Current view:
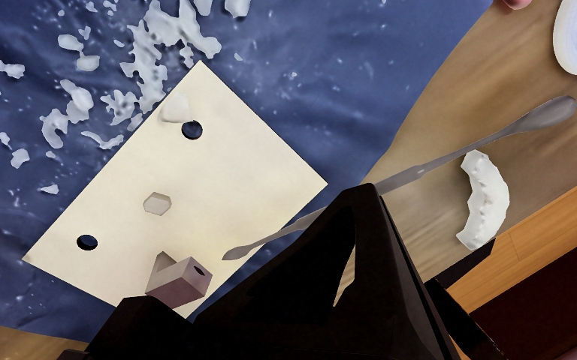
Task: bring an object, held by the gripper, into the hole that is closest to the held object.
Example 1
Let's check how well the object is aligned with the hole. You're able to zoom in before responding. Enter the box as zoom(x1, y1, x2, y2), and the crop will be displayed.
zoom(160, 220, 260, 320)
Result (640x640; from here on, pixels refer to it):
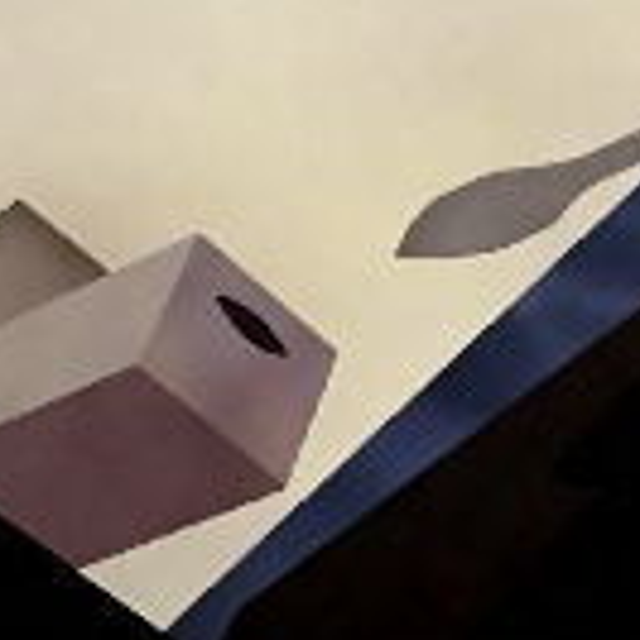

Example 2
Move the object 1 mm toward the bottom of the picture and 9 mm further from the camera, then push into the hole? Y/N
No. That move goes the wrong way. Shift the object 1 mm toward the bottom of the picture and 9 mm nearer to the camera. Then guide it straight in.
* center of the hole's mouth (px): (252, 326)
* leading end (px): (396, 256)
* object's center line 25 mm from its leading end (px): (627, 151)
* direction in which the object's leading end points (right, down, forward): [-0.80, 0.43, 0.41]
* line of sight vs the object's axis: 49°
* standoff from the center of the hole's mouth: 8 mm
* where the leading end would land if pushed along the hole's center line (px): (327, 286)
